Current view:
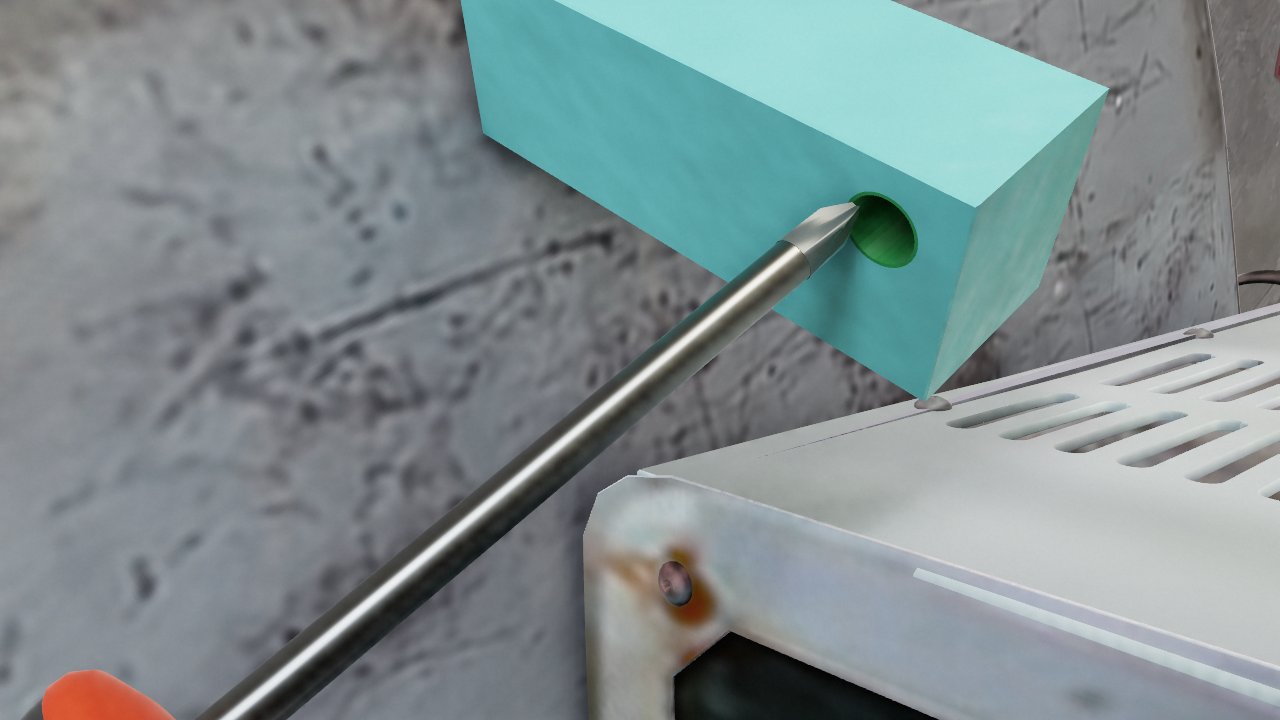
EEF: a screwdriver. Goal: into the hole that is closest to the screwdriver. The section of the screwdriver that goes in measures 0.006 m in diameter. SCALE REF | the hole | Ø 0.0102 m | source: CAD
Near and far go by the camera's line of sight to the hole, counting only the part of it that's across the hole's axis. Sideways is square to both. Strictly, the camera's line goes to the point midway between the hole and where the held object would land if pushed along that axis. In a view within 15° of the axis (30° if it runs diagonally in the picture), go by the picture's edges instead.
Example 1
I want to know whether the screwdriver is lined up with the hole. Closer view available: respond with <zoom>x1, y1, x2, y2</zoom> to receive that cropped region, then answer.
<zoom>750, 90, 960, 300</zoom>
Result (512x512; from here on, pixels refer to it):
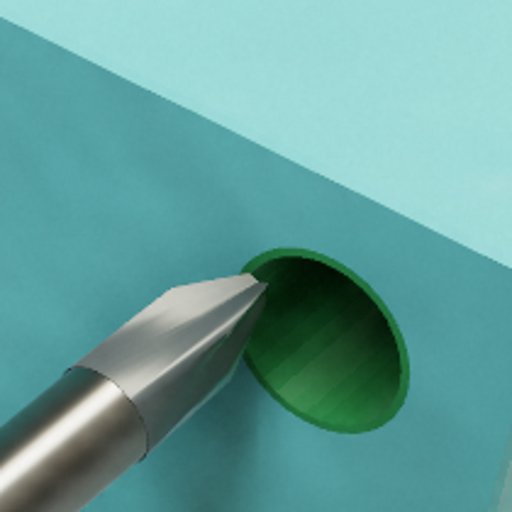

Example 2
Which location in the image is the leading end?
(257,287)

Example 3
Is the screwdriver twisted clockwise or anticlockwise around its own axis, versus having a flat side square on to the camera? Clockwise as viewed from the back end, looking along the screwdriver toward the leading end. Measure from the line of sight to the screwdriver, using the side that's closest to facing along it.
Anticlockwise

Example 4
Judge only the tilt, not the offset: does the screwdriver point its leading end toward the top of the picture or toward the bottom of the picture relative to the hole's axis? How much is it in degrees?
0°

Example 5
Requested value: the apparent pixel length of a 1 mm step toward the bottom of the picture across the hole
19.0

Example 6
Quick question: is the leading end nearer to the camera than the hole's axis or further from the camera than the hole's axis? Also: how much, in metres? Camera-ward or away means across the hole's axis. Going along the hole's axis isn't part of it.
Further, 0.0001 m

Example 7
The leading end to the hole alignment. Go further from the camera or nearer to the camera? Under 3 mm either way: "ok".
ok

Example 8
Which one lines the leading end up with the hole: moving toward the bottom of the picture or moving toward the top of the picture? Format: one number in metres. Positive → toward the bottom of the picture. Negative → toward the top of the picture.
0.0042

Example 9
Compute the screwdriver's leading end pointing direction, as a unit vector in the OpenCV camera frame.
[0.73, -0.59, 0.35]

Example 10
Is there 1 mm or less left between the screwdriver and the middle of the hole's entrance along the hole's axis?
Yes

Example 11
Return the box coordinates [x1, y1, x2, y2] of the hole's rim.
[238, 256, 400, 425]

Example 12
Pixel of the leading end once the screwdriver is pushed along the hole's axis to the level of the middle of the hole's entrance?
(265,281)

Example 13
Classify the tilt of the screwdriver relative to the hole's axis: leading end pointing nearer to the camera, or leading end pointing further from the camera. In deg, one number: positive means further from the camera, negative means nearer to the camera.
-8

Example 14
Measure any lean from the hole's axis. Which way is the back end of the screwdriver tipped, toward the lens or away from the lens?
Away from the lens

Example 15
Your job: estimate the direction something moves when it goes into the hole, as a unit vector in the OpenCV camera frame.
[0.69, -0.55, 0.47]

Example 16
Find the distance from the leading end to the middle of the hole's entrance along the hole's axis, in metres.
0.0006 m

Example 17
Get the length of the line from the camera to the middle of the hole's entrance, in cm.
13.8 cm

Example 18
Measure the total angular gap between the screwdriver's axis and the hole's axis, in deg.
8°
